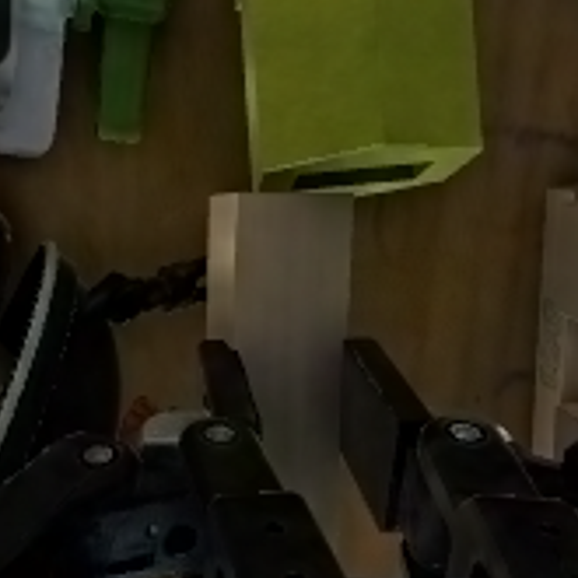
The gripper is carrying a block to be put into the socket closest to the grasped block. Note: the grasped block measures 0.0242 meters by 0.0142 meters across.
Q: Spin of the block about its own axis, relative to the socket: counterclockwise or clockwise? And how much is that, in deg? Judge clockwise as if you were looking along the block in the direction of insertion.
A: 20° clockwise
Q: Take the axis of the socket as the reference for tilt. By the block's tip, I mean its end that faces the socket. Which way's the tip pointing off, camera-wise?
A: Toward the camera.
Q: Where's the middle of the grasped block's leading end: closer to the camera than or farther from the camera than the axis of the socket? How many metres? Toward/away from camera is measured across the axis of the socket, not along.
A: Unclear from this view: somewhere between 0.0130 m closer and 0.0010 m farther. A closer look or another angle would help.
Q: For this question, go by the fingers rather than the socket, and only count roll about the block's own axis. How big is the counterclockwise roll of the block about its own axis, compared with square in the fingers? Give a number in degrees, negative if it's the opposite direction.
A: -15
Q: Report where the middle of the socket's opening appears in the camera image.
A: (358, 177)
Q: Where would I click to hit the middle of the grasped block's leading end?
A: (279, 194)
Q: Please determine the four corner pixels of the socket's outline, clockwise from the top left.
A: (298, 174), (435, 161), (413, 179), (289, 191)
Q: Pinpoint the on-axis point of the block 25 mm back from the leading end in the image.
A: (275, 320)
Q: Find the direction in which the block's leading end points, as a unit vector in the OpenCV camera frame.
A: [0.00, -0.99, -0.16]
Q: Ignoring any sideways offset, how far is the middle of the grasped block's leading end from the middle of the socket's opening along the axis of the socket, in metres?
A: 0.0027 m
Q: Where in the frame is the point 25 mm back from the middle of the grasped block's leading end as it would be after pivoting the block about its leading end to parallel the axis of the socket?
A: (288, 320)
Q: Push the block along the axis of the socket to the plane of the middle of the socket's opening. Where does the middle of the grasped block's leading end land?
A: (278, 180)
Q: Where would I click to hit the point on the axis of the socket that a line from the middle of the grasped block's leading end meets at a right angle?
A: (359, 190)
